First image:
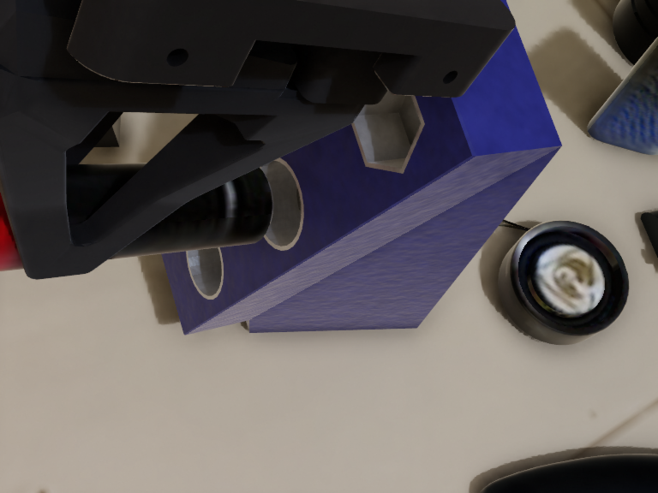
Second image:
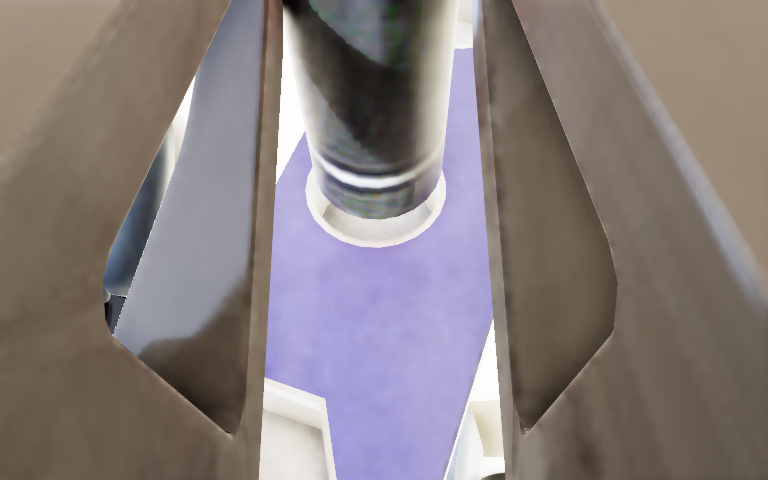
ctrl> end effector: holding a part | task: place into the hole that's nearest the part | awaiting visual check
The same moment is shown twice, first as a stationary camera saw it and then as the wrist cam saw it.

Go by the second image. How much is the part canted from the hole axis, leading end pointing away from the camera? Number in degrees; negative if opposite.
5.9

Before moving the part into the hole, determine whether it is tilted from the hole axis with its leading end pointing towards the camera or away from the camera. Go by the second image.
away

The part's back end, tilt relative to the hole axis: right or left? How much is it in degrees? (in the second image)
left, 0.7°

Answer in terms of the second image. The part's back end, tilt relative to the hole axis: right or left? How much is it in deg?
left, 0.7°

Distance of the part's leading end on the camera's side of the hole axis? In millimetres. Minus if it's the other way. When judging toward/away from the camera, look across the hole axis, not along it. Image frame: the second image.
1.6
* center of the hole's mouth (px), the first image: (276,203)
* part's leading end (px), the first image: (252,202)
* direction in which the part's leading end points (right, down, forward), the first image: [0.76, -0.09, 0.64]
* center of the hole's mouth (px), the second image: (375,187)
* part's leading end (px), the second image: (377,167)
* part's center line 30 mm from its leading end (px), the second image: (371,54)
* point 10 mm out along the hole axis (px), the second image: (374,153)
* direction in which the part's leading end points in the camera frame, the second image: [0.02, 0.43, 0.90]
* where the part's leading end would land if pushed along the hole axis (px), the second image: (378,193)
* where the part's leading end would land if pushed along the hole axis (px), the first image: (277,198)

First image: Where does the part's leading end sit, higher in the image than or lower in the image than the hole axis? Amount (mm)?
higher, 1.4 mm

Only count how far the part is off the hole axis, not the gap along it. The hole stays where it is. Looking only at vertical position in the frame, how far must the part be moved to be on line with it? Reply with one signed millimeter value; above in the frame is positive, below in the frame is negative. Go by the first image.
-1.4 mm
